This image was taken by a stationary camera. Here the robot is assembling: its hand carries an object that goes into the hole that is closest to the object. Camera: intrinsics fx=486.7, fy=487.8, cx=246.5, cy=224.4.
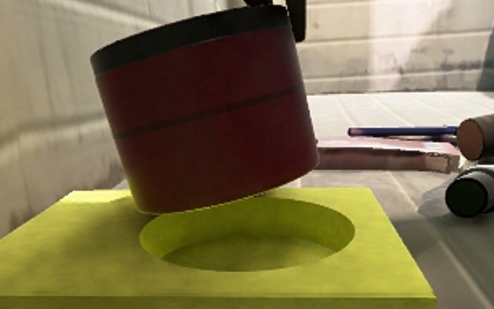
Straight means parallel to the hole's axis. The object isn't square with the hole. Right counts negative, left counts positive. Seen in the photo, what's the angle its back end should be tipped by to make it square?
-12°
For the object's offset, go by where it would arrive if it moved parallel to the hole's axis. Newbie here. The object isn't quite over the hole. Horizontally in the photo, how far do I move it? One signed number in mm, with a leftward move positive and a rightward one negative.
-5.7 mm
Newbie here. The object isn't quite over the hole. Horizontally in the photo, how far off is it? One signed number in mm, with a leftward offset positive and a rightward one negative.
+5.7 mm
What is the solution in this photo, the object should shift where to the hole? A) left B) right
B
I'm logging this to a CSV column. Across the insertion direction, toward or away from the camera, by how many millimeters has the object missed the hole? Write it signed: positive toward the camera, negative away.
-19.4
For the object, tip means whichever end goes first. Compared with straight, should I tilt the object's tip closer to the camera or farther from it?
Farther from the camera.
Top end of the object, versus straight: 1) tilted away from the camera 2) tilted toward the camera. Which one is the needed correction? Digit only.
2
